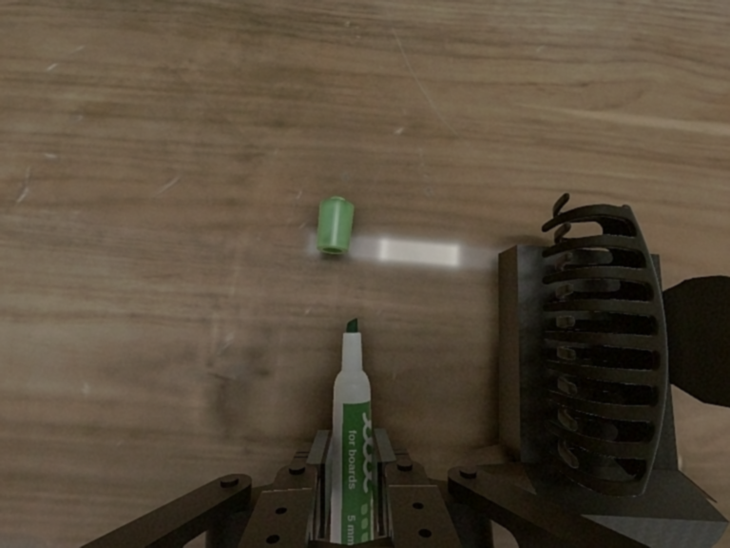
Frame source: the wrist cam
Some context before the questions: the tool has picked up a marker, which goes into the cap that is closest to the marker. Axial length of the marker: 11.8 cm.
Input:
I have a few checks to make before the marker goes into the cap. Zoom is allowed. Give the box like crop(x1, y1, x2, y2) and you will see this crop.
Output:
crop(220, 170, 440, 390)
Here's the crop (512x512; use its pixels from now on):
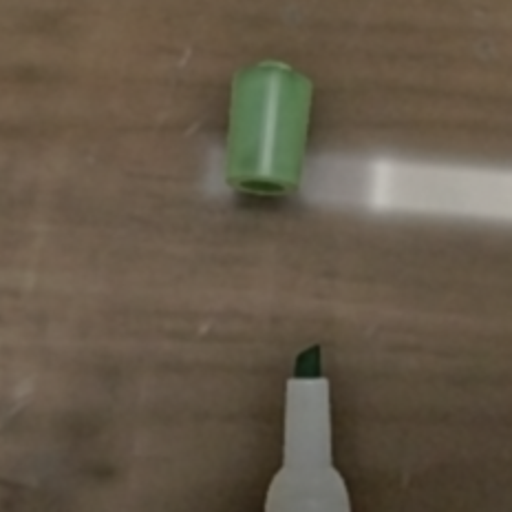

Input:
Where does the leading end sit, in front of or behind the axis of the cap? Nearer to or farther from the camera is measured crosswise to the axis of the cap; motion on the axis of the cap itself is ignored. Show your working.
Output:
Leading end at x=311, y=344, cap at x=262, y=186
Gap along the axis ≈ 31.7 mm
Pushed straight in, it lands at x=325, y=186
Its miss has a component of 6.2 px toward the viewer
Scale that way ≈ 1.14 px/mm
Offset = 6.2 / 1.14 = 5.4 mm
=> in front

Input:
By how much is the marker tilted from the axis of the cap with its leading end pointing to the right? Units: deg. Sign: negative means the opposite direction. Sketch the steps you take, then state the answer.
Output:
Leading end at x=311, y=344
20 mm back along its center line: x=311, y=450
If it were straight, that would be at x=302, y=449
The difference has a component of 9.3 px to the right
At about 5.22 px/mm, that's 9.3 / 5.22 = 1.8 mm
Its rear end leans asin(1.8 / 20) = 5° that way, so its leading end points to the left
=> -5

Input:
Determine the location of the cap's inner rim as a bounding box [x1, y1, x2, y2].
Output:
[239, 180, 284, 191]

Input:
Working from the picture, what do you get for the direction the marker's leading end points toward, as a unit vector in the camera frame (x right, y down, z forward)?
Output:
[-0.01, -0.99, 0.16]
